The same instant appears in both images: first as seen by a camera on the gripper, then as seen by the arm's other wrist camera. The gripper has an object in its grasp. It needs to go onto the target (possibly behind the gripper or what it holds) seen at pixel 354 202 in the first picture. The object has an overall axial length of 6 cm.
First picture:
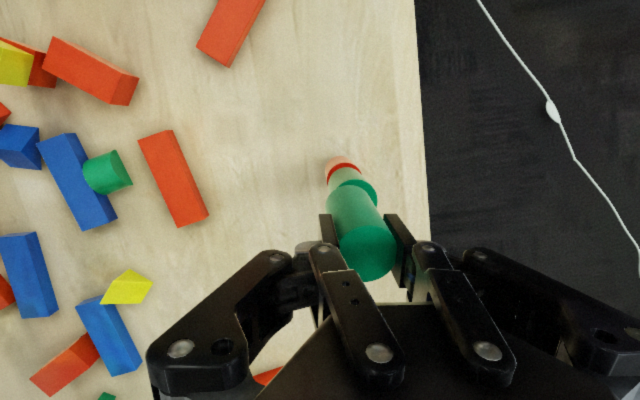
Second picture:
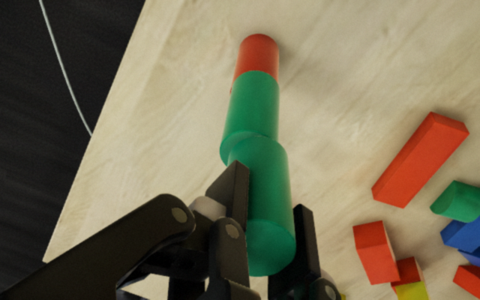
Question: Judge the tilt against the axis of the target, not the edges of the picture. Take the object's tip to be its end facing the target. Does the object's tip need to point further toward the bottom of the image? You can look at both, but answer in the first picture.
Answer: Yes

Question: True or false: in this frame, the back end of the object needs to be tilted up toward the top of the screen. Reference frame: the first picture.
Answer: True

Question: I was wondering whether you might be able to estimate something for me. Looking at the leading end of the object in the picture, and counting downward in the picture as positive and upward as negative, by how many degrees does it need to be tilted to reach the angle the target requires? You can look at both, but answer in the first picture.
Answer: +7°

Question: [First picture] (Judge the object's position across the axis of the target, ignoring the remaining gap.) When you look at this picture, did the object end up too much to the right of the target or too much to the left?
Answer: left

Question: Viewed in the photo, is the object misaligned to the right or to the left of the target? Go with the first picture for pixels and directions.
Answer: Left

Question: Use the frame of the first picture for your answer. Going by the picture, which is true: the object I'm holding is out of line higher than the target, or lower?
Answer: lower

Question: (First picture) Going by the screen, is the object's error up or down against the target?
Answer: The error is down on the screen.

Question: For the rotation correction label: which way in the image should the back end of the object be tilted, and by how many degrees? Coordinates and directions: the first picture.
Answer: Left, 3°

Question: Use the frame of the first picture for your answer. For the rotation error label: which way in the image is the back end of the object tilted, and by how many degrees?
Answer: Right, 3°

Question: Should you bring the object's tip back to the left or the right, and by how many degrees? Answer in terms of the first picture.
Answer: The right, 3°
